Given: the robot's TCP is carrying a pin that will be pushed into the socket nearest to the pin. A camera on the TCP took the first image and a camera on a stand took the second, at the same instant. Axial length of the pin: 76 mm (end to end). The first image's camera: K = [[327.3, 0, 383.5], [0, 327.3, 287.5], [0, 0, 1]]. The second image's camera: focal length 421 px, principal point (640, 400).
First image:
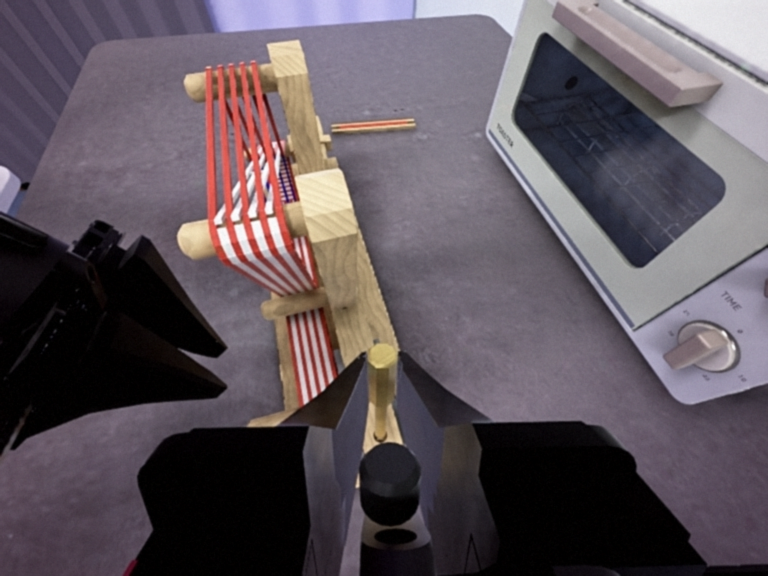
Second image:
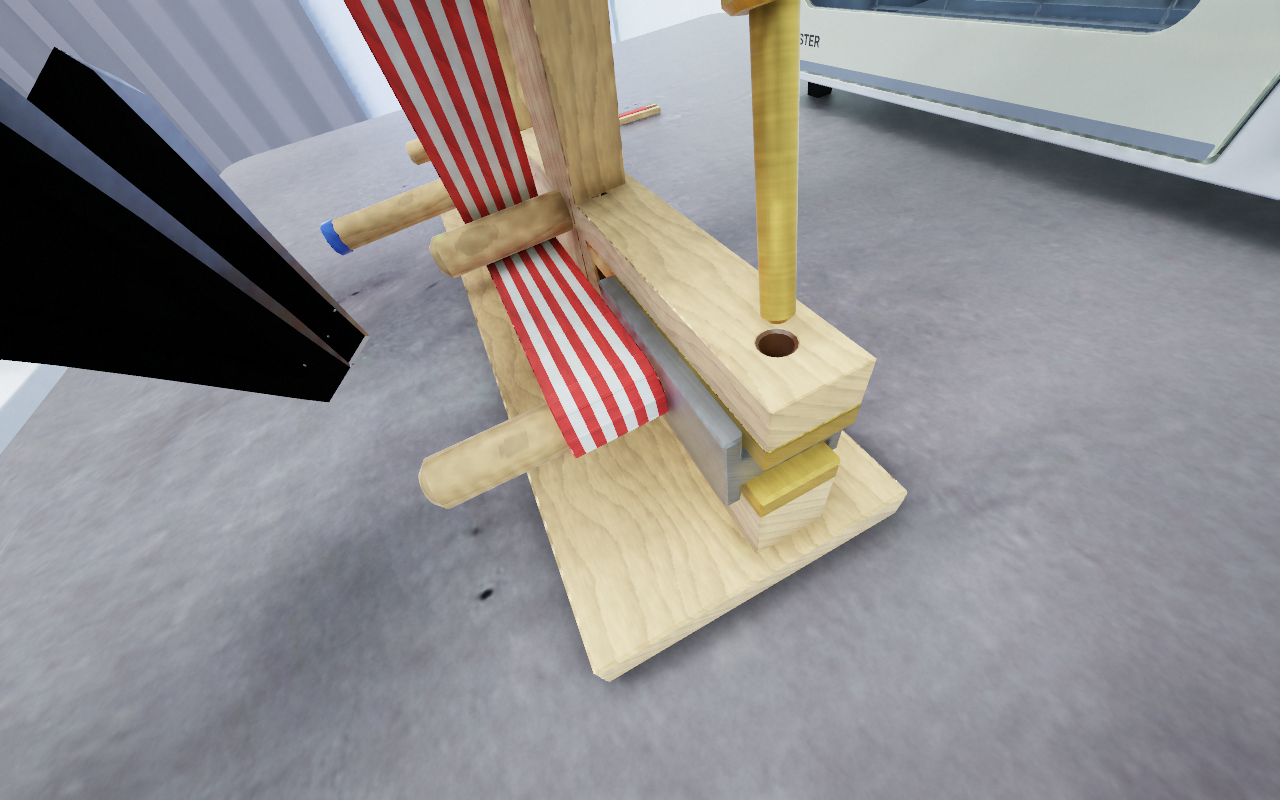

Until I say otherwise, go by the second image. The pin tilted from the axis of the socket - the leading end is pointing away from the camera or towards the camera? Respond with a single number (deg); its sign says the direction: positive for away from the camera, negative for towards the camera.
-13
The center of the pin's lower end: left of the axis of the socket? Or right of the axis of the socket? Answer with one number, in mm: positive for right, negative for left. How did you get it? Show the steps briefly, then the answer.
Leading end at (777, 320), socket at (776, 342)
Gap along the axis ≈ 5.3 mm
Pushed straight in, it lands at (775, 342)
Its miss has a component of 1.0 px left
Scale that way ≈ 5.61 px/mm
Offset = 1.0 / 5.61 = 0.2 mm
Final answer: -0.2
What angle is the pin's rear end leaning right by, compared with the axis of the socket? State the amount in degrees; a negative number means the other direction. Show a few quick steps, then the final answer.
Leading end at (777, 320)
30 mm back along its center line: (775, 121)
If it were straight, that would be at (795, 131)
The difference has a component of 22.4 px left
At about 8.13 px/mm, that's 22.4 / 8.13 = 2.8 mm
Its rear end leans asin(2.8 / 30) = 5° that way, so its leading end points right
Final answer: -5
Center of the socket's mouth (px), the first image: (380, 435)
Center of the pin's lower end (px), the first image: (380, 433)
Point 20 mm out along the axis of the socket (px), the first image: (380, 429)
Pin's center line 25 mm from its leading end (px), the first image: (380, 413)
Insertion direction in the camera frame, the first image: [-0.01, 0.53, 0.85]
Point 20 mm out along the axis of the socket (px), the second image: (786, 244)
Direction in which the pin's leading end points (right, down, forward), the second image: [0.20, 0.79, 0.57]
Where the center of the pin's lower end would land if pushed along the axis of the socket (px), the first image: (380, 435)
